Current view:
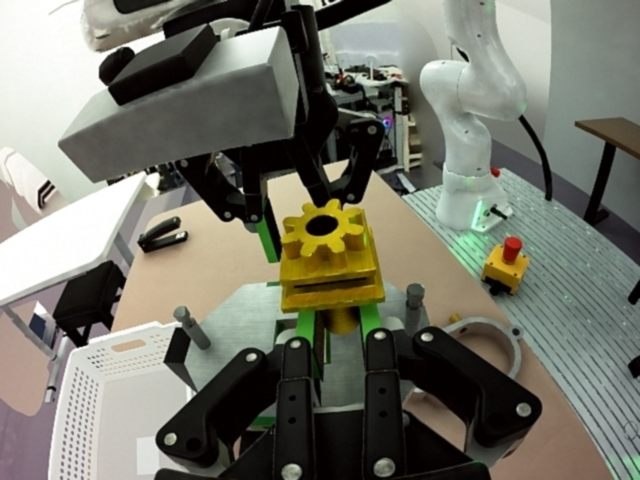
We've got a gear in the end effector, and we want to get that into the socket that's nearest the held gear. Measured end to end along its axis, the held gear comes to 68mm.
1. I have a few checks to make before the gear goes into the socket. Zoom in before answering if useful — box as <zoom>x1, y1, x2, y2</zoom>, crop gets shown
<zoom>210, 210, 460, 460</zoom>
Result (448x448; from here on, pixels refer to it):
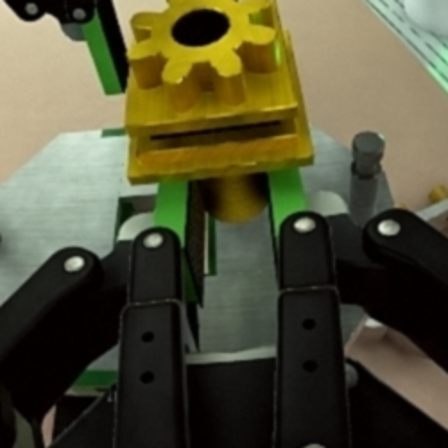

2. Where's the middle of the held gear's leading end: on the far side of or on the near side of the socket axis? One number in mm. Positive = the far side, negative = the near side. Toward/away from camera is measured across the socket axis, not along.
-9.6

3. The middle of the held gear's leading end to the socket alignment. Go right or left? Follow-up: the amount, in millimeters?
left, 26.4 mm

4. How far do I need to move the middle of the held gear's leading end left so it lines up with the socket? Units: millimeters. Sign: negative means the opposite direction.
+26.4

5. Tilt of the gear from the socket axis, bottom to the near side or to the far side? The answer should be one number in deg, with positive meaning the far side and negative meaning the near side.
+5
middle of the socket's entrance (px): (163, 234)
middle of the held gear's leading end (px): (235, 192)
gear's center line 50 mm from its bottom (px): (212, 82)
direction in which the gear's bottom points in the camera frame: [0.16, 0.72, 0.68]
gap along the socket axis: 25.1 mm
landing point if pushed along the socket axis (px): (243, 235)
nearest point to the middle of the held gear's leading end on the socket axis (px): (147, 192)
